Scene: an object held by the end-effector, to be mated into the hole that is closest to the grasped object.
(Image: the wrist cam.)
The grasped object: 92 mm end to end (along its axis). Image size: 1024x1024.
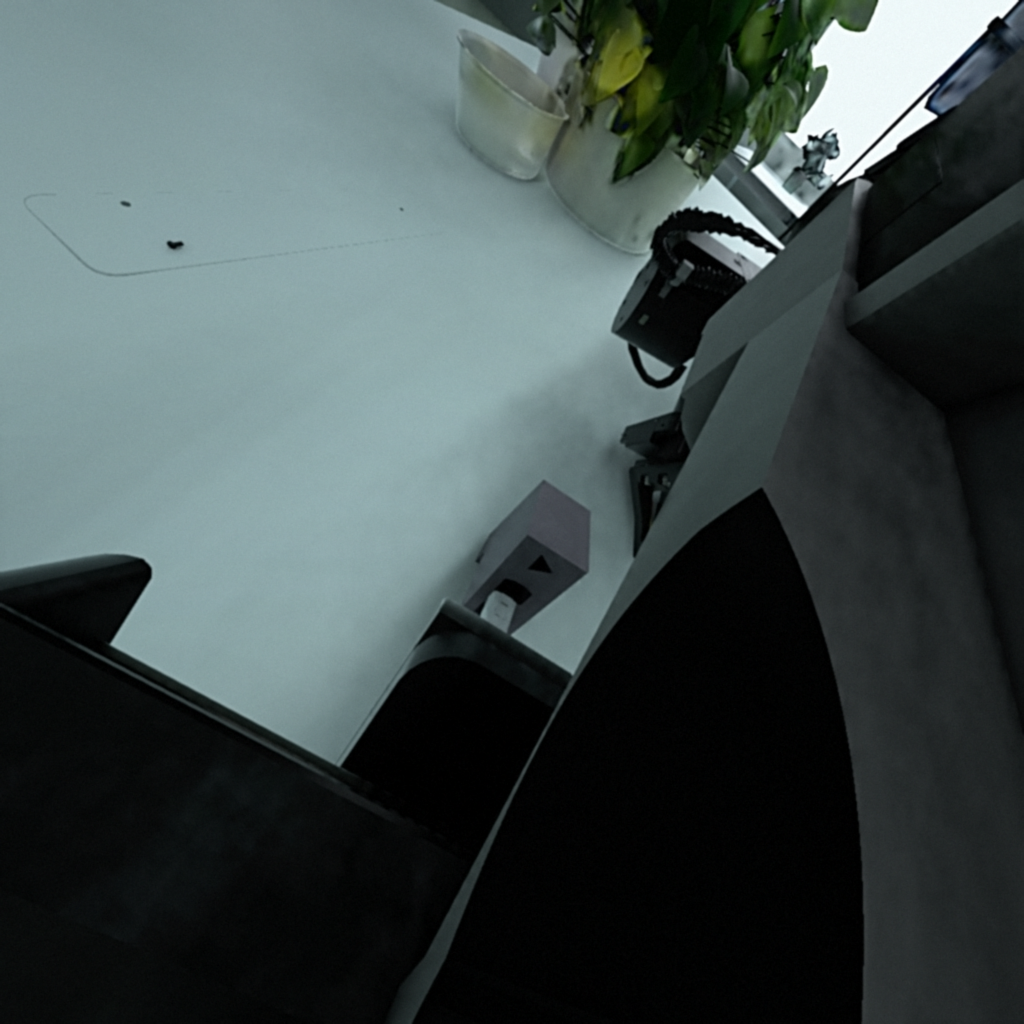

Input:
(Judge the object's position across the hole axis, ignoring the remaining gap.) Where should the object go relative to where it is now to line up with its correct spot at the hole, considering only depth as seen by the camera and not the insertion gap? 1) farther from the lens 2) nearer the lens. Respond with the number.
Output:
2
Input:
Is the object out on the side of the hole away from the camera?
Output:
Yes
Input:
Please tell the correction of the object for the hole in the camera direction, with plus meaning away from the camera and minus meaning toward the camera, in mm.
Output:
-3 mm
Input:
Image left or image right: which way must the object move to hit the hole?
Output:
Image right
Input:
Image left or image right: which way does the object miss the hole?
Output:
Image left
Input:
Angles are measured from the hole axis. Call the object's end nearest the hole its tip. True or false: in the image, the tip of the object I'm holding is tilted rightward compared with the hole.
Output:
True
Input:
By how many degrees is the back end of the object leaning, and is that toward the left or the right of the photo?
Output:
3°, toward the left.
